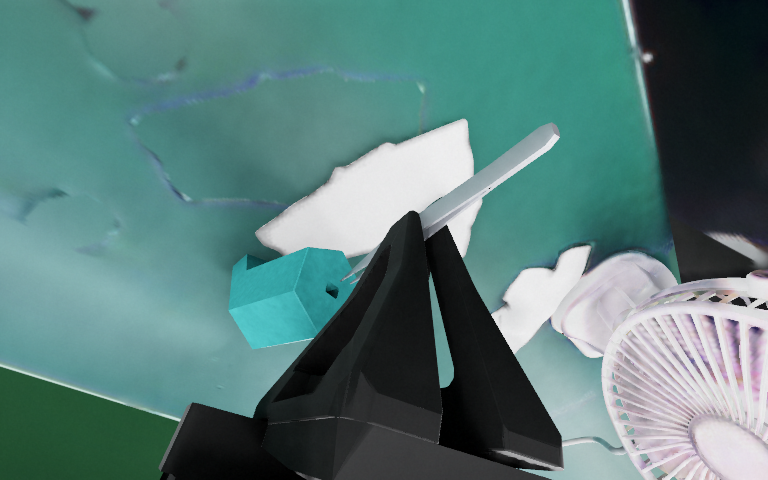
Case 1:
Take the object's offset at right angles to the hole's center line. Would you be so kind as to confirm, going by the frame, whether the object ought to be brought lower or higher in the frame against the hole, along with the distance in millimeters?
Lower, 1.8 mm

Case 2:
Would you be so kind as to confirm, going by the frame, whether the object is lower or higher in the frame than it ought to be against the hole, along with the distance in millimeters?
Higher, 1.8 mm

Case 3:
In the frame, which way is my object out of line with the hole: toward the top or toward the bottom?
top

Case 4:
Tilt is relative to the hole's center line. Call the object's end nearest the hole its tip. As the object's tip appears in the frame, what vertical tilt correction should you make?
Tip tilted up

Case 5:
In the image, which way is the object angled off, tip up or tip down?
Tip down

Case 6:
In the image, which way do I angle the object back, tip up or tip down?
Tip up

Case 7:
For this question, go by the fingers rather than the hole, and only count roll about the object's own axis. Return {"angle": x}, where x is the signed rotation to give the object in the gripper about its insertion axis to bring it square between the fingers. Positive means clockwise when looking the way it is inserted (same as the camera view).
{"angle": 9}

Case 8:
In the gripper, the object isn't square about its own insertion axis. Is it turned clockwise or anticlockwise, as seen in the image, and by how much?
anticlockwise, 9°

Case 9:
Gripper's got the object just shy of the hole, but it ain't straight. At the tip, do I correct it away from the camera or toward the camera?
Toward

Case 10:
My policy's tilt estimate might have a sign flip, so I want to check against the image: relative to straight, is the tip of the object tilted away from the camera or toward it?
The tip is tilted away from the camera.

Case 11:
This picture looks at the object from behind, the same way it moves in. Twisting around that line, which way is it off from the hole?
Counterclockwise.

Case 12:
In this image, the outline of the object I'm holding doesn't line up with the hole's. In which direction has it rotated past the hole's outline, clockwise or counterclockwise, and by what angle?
Counterclockwise, 10°.

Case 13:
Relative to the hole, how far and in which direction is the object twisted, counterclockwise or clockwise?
It's twisted 10° counterclockwise.

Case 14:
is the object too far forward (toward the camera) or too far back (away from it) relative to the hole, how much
too far back, 7.0 mm

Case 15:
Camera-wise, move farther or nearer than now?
Nearer

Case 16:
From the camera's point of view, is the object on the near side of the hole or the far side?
The far side.
